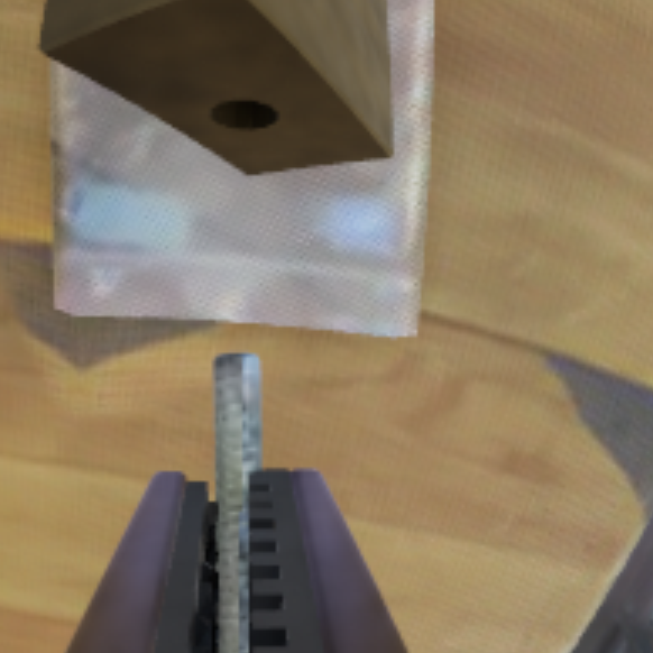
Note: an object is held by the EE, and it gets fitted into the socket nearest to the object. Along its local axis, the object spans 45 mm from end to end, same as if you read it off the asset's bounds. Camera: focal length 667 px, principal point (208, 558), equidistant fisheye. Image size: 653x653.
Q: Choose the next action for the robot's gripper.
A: Tilt the object's tail end 3° left, pivoting on its leading end. Then guide it straight in.

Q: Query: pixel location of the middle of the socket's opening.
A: (244, 115)

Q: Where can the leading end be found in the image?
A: (236, 355)

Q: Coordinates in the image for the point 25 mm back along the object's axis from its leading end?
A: (239, 603)

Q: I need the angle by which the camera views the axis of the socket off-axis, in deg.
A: 63°

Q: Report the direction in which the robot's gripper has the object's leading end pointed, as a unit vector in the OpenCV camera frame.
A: [-0.01, -0.99, -0.16]

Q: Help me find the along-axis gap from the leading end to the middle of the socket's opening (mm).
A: 26.4 mm

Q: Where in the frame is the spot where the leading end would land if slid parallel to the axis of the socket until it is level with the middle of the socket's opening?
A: (245, 116)

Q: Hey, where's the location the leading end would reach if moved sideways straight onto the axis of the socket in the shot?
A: (235, 354)

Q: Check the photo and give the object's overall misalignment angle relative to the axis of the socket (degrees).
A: 4°
